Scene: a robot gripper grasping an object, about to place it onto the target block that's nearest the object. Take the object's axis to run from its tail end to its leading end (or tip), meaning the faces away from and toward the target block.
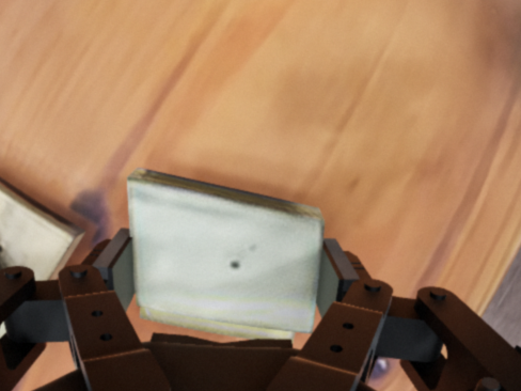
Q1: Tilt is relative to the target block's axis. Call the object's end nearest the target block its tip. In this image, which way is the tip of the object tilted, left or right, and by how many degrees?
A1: Left, 2 degrees
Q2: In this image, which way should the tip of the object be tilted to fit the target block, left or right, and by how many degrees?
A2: Right, 2 degrees
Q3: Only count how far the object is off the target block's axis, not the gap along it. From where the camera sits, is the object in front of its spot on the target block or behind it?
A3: in front
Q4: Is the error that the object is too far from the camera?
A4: No
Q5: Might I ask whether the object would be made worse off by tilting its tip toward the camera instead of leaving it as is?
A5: Yes
